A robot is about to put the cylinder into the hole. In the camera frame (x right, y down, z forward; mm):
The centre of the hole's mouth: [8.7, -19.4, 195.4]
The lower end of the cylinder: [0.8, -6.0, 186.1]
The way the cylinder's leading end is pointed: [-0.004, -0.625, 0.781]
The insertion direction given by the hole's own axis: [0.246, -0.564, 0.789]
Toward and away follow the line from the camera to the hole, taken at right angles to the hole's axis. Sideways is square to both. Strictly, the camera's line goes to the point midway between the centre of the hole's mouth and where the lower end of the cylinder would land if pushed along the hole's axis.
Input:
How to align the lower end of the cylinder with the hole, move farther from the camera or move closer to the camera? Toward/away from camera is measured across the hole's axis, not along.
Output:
closer

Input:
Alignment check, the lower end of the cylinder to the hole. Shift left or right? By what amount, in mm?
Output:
right, 1.9 mm

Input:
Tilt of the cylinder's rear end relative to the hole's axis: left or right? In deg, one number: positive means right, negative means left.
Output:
15
